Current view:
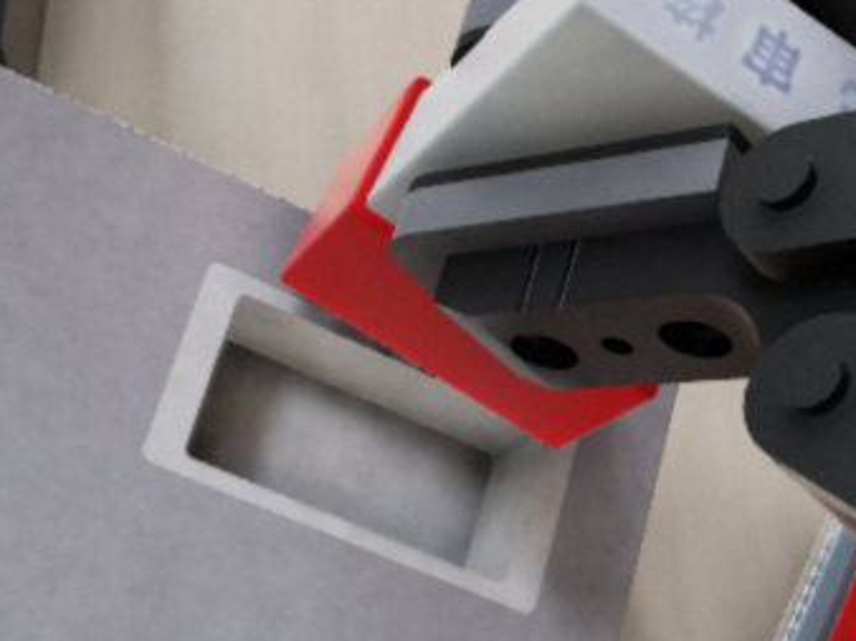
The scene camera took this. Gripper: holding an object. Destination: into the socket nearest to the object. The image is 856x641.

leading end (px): (451, 304)
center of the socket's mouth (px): (374, 440)
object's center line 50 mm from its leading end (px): (676, 127)
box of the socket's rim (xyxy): [182, 291, 547, 586]
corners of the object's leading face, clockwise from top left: (344, 155), (612, 326), (558, 453), (276, 280)
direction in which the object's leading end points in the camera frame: [-0.43, 0.27, 0.86]
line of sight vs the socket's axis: 27 degrees
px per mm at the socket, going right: 8.4
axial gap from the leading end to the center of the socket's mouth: 4.2 mm
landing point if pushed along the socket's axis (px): (436, 315)
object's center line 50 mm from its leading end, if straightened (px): (682, 133)

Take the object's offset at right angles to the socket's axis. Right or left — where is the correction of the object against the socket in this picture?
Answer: Left

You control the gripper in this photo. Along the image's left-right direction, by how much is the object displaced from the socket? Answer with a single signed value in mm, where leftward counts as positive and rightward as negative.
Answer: -7.4 mm

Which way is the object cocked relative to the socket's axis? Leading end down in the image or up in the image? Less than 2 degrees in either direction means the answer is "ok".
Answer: ok

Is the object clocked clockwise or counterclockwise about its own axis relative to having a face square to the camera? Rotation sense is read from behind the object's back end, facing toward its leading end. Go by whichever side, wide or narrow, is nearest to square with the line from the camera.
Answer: counterclockwise

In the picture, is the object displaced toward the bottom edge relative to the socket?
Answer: No

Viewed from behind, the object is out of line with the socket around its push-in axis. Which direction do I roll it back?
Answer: Counterclockwise

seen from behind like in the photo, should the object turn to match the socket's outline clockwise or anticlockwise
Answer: anticlockwise
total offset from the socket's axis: 17.6 mm
